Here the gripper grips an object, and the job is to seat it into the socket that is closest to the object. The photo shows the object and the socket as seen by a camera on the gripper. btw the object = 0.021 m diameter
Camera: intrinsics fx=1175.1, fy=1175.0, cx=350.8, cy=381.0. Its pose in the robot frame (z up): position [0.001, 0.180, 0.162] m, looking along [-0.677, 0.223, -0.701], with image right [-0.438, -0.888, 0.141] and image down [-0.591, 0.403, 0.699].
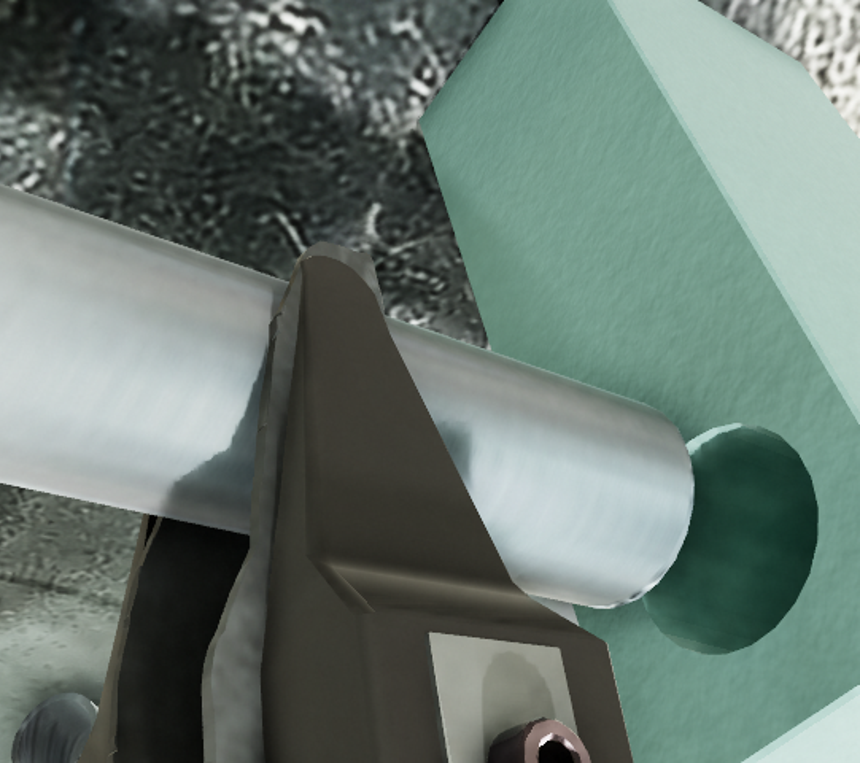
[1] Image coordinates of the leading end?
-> (611, 503)
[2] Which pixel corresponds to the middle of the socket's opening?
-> (719, 536)
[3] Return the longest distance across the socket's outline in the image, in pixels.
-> 236 px
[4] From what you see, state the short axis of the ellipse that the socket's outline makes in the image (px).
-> 178 px
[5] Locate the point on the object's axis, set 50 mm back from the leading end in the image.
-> (162, 379)
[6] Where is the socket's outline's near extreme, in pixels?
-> (812, 566)
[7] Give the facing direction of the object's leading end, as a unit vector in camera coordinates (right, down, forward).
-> [0.83, 0.25, 0.50]
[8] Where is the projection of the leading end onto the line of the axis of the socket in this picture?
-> (691, 527)
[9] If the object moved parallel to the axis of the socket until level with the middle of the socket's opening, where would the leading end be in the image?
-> (637, 511)
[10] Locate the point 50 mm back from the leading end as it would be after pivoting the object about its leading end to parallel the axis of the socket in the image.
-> (156, 358)
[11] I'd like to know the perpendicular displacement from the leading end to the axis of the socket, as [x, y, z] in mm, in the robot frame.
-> [4.0, -6.4, 8.8]
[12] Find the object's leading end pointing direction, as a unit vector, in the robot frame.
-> [-0.85, -0.52, -0.06]
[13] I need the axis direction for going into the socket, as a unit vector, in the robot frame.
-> [-0.85, -0.53, 0.00]
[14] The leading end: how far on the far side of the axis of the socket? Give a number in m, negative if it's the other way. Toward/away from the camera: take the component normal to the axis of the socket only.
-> 0.0116
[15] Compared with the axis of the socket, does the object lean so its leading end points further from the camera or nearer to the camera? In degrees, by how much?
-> Further, 3 degrees
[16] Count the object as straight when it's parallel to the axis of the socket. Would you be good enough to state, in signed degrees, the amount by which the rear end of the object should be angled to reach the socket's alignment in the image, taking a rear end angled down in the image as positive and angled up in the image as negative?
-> -2°
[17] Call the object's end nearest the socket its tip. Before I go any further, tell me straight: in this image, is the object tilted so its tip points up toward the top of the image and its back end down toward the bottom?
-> Yes
